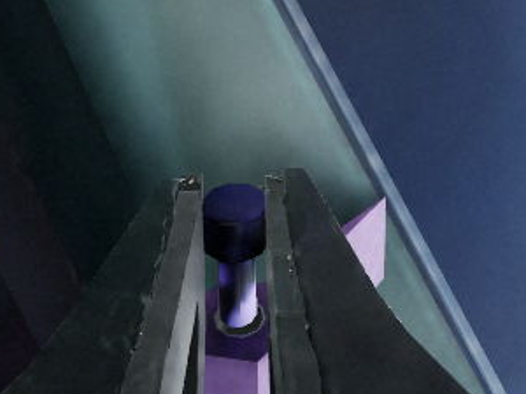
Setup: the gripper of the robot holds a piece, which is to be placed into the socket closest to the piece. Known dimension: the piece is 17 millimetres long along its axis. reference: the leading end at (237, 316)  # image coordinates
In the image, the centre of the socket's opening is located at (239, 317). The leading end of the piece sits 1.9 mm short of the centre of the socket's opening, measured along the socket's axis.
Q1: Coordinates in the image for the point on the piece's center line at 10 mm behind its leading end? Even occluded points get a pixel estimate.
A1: (235, 249)

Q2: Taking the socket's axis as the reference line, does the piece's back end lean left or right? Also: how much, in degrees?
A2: 0 deg

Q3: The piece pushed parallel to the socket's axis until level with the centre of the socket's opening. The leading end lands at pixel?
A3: (237, 328)

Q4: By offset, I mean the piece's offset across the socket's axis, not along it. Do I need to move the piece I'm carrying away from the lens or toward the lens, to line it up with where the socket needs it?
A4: I need to move it away from the lens.

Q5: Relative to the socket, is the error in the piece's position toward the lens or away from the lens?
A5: Toward the lens

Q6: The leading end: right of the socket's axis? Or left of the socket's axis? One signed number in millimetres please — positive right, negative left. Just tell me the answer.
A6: 0
